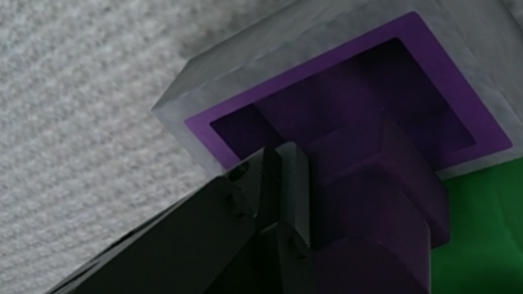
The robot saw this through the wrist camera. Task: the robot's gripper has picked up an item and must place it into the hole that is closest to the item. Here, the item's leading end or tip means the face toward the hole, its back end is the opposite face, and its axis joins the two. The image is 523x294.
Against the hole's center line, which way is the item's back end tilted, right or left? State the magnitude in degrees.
10 deg right

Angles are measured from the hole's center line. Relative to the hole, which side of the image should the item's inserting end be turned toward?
Right

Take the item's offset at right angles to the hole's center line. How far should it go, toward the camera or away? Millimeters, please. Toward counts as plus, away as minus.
+15 mm

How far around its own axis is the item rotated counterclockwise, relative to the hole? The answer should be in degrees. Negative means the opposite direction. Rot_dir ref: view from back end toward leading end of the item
-2

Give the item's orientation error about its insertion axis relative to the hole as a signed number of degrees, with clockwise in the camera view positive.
2°

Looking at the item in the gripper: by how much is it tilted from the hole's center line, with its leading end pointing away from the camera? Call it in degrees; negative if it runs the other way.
10

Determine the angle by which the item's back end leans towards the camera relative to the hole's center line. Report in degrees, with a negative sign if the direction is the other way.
10
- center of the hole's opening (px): [332, 132]
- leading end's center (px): [315, 198]
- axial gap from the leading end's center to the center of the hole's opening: 9 mm
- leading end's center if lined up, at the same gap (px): [320, 156]
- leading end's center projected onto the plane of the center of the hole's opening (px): [326, 174]
